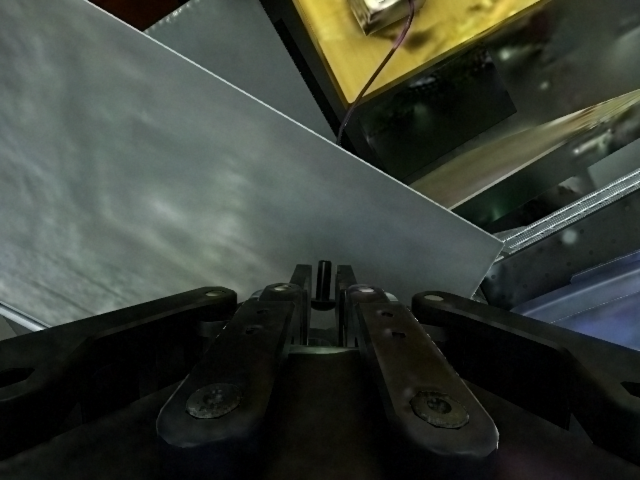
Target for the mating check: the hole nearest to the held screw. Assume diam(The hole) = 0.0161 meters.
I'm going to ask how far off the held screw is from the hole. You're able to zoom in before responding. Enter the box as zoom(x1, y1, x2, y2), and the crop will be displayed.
zoom(230, 220, 380, 370)
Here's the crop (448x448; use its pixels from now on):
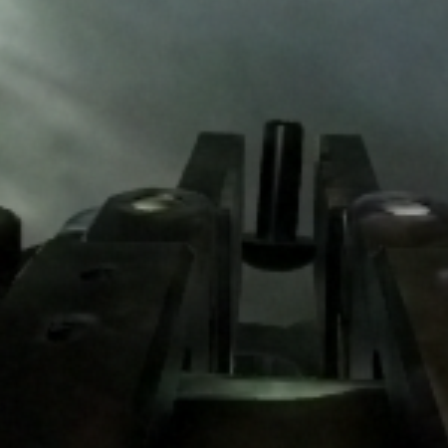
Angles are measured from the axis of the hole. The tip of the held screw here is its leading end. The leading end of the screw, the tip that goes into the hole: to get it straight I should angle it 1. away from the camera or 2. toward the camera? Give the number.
1
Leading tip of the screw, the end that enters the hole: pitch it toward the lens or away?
Away
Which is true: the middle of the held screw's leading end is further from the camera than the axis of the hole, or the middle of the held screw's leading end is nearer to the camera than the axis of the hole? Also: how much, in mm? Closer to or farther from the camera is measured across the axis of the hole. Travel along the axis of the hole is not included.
Further, 0.2 mm
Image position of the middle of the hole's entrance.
[249, 378]
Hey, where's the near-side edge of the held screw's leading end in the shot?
[273, 275]
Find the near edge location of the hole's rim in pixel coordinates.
[247, 404]
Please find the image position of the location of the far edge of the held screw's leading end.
[273, 262]
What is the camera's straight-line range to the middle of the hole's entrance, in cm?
14.4 cm
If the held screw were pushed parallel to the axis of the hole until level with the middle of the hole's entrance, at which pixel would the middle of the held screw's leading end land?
[265, 378]
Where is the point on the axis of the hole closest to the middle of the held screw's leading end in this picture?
[257, 267]
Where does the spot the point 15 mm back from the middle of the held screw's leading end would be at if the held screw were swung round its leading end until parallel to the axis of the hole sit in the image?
[281, 168]
